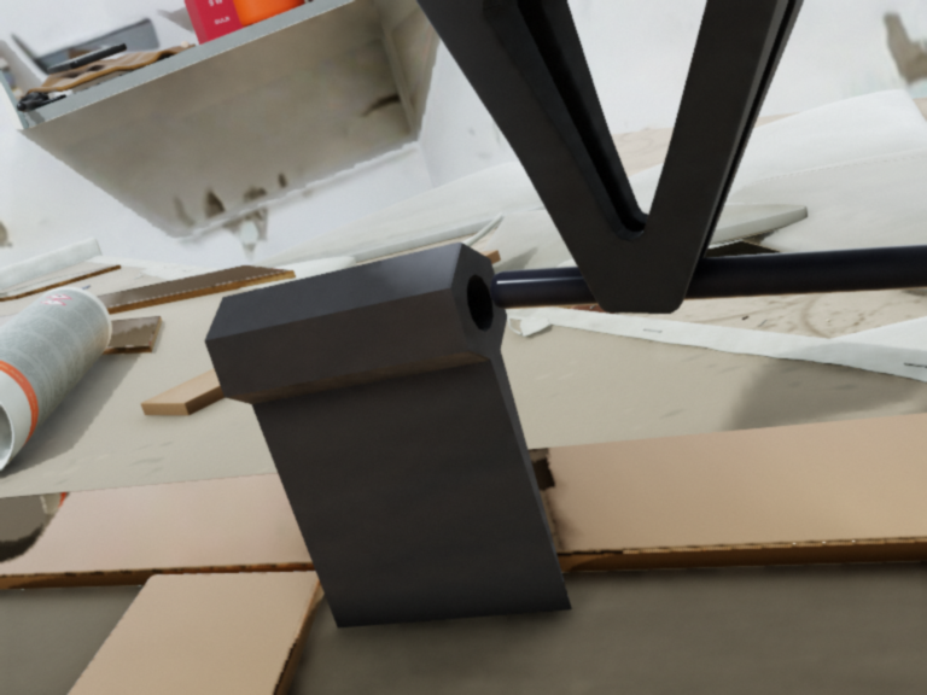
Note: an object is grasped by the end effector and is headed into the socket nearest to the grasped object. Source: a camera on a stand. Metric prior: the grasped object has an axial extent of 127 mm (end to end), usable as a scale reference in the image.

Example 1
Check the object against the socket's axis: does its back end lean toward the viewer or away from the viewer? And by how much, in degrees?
away, 1°
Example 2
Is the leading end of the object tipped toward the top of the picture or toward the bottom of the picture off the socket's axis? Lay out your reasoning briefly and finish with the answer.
Leading end at x=494, y=290
50 mm back along its center line: x=753, y=275
If it were straight, that would be at x=748, y=237
The difference has a component of 39.1 px toward the bottom of the picture
At about 5.65 px/mm, that's 39.1 / 5.65 = 6.9 mm
Its back end leans asin(6.9 / 50) = 8° that way, so its leading end points toward the top of the picture
Final answer: up
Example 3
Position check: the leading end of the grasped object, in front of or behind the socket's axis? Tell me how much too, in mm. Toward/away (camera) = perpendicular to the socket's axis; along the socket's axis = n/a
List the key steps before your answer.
Leading end at x=494, y=290, socket at x=480, y=303
Gap along the axis ≈ 3.7 mm
Pushed straight in, it lands at x=477, y=294
Its miss has a component of 1.0 px toward the viewer
Scale that way ≈ 2.12 px/mm
Offset = 1.0 / 2.12 = 0.5 mm
Final answer: in front, 0.5 mm
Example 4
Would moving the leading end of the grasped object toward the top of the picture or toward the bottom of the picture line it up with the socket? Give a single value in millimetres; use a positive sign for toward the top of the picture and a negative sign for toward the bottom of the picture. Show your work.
Leading end at x=494, y=290, socket at x=480, y=303
Gap along the axis ≈ 3.7 mm
Pushed straight in, it lands at x=477, y=294
Its miss has a component of 9.2 px toward the top of the picture
Scale that way ≈ 5.12 px/mm
Offset = 9.2 / 5.12 = 1.8 mm
Final answer: -1.8
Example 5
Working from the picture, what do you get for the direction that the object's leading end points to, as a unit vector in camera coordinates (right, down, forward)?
[-0.91, 0.03, 0.41]
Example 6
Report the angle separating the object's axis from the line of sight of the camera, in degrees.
67°
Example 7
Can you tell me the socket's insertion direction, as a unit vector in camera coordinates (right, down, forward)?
[-0.89, 0.17, 0.43]
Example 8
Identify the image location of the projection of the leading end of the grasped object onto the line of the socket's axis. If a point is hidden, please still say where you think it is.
x=497, y=299
